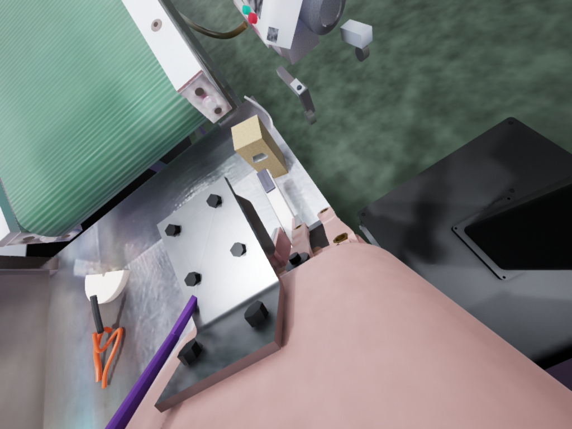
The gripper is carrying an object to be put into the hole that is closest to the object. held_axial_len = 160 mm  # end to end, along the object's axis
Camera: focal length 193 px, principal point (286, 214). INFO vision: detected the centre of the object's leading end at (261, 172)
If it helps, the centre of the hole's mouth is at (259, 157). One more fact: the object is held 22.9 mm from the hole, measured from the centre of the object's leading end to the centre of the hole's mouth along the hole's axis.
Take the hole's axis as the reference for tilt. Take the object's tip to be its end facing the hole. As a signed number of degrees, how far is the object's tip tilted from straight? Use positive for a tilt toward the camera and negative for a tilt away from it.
-4°
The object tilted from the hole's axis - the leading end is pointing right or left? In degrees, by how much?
left, 13°
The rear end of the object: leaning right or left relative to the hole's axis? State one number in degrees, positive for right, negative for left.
13
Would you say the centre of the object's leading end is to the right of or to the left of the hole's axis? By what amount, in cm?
left, 0.03 cm
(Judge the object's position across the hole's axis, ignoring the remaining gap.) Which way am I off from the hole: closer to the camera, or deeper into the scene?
Closer to the camera.
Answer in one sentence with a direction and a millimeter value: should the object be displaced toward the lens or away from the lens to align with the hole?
It should be displaced 3.0 mm away from the lens.
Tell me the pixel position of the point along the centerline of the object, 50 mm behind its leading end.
(280, 207)
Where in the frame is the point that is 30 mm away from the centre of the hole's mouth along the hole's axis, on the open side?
(263, 179)
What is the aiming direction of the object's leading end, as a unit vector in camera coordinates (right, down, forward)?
[-0.43, -0.82, 0.38]
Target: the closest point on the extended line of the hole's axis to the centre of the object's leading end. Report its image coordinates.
(262, 173)
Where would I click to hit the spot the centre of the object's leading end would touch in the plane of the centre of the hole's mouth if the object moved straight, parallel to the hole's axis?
(258, 156)
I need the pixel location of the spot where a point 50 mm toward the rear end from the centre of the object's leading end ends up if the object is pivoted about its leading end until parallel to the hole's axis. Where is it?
(269, 212)
